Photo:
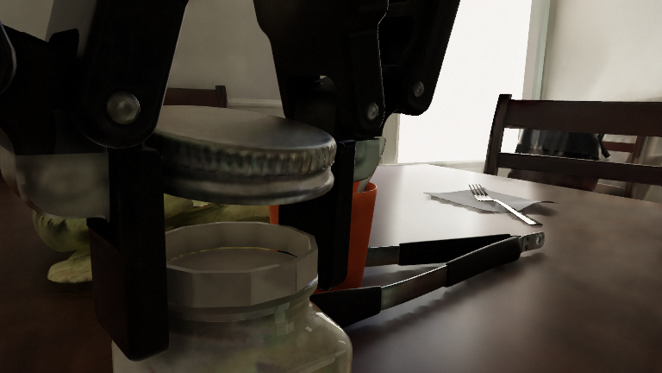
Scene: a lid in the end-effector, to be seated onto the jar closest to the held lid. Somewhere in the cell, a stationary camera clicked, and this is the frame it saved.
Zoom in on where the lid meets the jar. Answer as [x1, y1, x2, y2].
[70, 0, 440, 370]
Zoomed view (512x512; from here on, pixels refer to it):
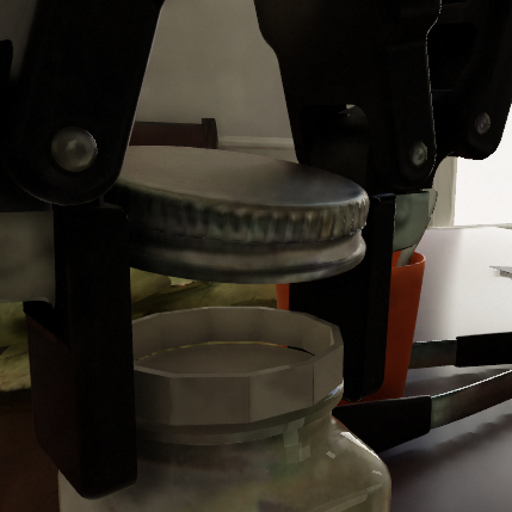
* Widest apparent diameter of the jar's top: 246 px
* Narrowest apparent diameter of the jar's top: 71 px
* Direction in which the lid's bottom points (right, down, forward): [-0.16, 0.94, 0.29]

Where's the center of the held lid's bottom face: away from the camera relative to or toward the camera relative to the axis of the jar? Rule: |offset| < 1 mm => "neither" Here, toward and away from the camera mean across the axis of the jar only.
neither

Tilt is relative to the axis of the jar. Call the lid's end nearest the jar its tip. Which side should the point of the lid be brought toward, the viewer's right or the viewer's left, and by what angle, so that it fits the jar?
The viewer's right, 6°
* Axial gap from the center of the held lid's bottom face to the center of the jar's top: 16.2 mm
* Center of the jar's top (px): [225, 335]
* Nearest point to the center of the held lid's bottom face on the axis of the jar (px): [224, 235]

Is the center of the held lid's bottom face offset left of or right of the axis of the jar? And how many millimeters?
0.0 mm

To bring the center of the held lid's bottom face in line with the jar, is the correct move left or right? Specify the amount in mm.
0.0 mm
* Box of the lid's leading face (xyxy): [68, 198, 363, 287]
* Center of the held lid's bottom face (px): [224, 234]

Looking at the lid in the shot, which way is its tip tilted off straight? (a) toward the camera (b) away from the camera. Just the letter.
b
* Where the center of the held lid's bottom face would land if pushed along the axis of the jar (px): [225, 334]
